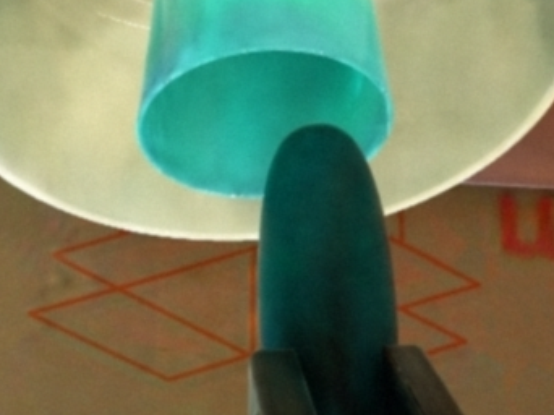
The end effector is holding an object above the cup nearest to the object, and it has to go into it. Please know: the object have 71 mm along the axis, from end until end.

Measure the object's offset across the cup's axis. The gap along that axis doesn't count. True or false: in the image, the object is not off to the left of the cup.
True

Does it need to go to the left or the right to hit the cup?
left

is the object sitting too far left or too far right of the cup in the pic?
too far right
